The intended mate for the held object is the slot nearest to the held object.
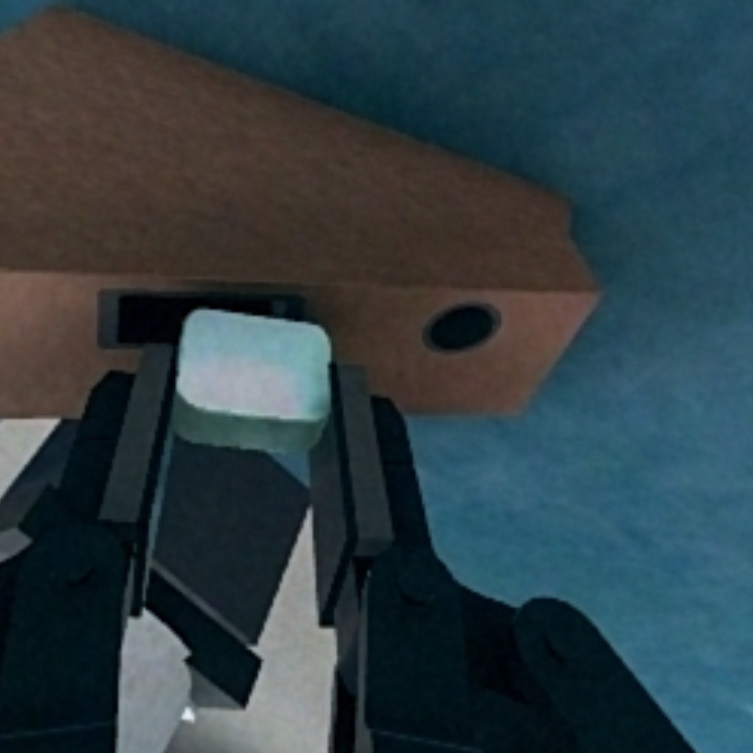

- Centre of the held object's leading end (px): (255, 334)
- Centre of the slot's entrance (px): (202, 322)
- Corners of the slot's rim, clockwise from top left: (118, 294), (288, 300), (275, 346), (116, 343)
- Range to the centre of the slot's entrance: 13.6 cm
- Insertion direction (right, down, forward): [-0.14, -0.66, 0.73]
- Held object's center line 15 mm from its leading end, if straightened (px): (261, 402)
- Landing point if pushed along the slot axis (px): (253, 319)
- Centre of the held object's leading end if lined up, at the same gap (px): (202, 336)
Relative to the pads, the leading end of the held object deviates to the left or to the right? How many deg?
0°
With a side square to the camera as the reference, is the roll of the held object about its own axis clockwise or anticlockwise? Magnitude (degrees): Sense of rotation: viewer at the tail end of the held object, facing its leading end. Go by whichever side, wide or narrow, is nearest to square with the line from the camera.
Clockwise, 7°
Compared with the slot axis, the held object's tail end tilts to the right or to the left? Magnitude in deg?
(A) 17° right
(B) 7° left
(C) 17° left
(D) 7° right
B
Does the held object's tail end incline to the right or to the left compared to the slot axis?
Left
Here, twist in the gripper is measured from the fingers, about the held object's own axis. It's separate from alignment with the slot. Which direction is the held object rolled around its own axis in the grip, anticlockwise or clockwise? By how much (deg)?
Clockwise, 2°
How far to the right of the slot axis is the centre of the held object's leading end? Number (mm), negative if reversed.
9.8
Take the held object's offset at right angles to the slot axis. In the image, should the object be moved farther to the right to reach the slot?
No
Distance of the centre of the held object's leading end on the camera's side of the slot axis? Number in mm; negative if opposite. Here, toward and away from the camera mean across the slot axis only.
-0.5
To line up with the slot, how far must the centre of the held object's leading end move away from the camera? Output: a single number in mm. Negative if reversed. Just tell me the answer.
-0.5
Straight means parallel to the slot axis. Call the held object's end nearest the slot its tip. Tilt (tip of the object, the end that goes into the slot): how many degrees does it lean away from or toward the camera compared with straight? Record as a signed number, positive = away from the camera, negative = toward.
5°
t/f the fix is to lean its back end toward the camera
false
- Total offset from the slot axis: 9.8 mm
